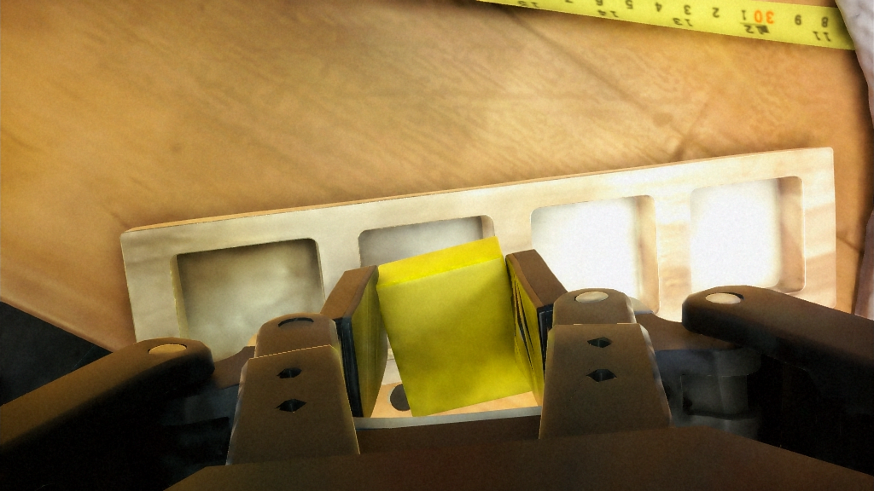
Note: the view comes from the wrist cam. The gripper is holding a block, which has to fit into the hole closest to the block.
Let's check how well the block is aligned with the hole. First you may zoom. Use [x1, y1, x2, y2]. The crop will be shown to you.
[340, 120, 700, 480]
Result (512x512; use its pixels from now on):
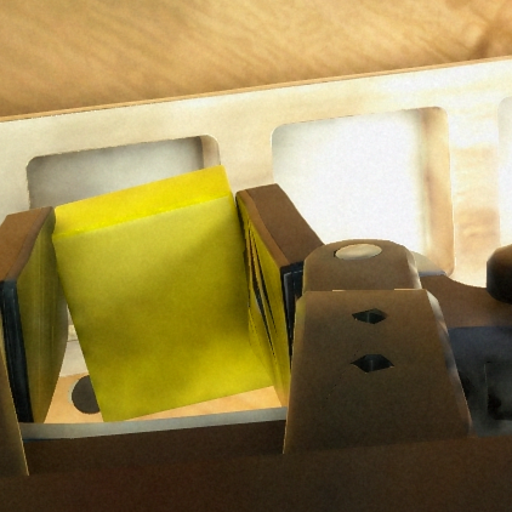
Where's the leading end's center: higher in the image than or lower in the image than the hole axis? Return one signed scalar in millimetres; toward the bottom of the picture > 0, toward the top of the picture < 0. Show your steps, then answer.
Leading end at [164, 275], hole at [131, 238]
Gap along the axis ≈ 39.5 mm
Pushed straight in, it lands at [120, 228]
Its miss has a component of 9.8 px toward the top of the picture
Scale that way ≈ 4.85 px/mm
Offset = 9.8 / 4.85 = 2.0 mm
Final answer: -2.0
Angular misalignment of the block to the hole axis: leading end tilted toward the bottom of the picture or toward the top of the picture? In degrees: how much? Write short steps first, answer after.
Leading end at [164, 275]
10 mm back along its center line: [165, 299]
If it were straight, that would be at [178, 290]
The difference has a component of 8.7 px toward the bottom of the picture
At about 6.3 px/mm, that's 8.7 / 6.3 = 1.4 mm
Its tail end leans asin(1.4 / 10) = 8° that way, so its leading end points toward the top of the picture
Final answer: Up, 8 degrees
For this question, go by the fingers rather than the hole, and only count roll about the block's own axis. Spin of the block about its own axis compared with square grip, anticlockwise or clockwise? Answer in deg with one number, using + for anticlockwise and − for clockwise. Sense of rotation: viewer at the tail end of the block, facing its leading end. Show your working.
Across its leading end, its midline runs from [81, 295] to [247, 254]
Square in the fingers, that would run from [78, 282] to [249, 268]
So it's rolled about 10° anticlockwise
Final answer: 10
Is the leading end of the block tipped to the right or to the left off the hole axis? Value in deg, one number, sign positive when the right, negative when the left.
11
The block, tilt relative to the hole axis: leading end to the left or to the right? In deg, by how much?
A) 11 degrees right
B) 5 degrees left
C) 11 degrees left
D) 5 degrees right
A
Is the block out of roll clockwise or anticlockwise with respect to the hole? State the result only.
Anticlockwise
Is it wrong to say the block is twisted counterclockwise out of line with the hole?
No
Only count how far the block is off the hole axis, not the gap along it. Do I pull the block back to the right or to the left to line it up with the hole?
right
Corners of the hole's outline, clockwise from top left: [23, 157], [216, 132], [233, 313], [47, 344]
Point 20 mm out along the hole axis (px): [152, 260]
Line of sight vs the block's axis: 22 degrees
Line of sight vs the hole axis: 16 degrees
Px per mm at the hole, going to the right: 4.9
